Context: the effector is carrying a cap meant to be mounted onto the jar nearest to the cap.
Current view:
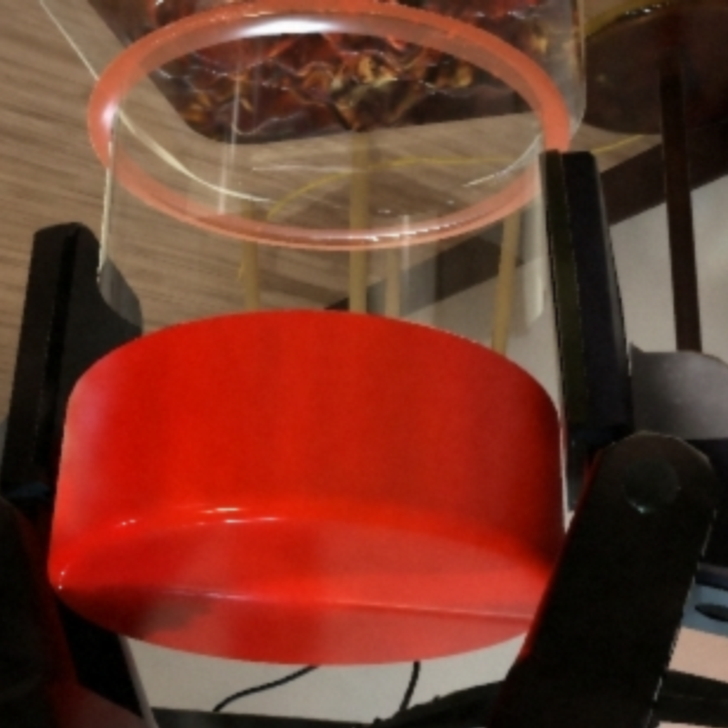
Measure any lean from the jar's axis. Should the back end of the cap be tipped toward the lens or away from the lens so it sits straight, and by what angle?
Away from the lens, 13°
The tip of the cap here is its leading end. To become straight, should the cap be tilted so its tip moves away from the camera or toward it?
It should be tilted so its tip moves toward the camera.
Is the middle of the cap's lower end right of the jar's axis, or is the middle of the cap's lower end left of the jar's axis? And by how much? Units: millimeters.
left, 0.5 mm
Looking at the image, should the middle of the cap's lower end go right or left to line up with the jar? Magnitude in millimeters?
right, 0.5 mm
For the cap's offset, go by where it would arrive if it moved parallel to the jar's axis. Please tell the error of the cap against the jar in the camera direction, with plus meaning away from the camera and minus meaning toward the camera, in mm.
+4.9 mm
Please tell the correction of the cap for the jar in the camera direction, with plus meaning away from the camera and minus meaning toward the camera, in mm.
-4.9 mm
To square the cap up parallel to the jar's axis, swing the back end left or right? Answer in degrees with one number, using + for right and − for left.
0
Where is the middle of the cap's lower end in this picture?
[312, 439]
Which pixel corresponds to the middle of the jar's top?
[327, 160]
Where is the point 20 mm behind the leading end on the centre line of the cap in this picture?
[307, 606]
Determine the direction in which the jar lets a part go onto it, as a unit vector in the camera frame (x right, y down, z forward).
[0.04, -0.98, 0.21]
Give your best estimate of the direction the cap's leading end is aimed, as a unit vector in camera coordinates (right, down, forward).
[0.03, -0.91, 0.42]
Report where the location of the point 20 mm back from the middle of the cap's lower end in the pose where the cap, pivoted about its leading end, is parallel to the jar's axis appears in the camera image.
[306, 613]
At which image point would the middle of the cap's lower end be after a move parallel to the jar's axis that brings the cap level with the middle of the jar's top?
[322, 179]
